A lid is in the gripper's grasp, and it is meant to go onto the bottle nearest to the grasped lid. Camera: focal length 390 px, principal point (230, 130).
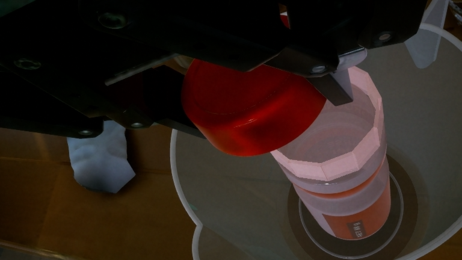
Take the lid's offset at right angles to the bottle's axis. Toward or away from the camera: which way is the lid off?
Away from the camera
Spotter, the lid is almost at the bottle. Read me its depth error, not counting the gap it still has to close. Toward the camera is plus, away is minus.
-11.4 mm
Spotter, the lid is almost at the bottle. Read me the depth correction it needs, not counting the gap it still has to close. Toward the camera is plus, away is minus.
+11.4 mm
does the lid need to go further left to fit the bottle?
no
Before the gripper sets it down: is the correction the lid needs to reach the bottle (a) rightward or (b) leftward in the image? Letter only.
a
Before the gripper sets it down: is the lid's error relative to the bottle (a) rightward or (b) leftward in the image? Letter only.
b
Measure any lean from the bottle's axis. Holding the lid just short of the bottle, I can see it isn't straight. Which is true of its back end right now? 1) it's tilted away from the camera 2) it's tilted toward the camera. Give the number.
1
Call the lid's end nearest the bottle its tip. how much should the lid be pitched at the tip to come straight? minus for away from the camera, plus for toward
-10°
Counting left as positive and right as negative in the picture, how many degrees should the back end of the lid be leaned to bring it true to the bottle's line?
-4°
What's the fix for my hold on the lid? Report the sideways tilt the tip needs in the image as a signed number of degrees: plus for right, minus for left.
-4°
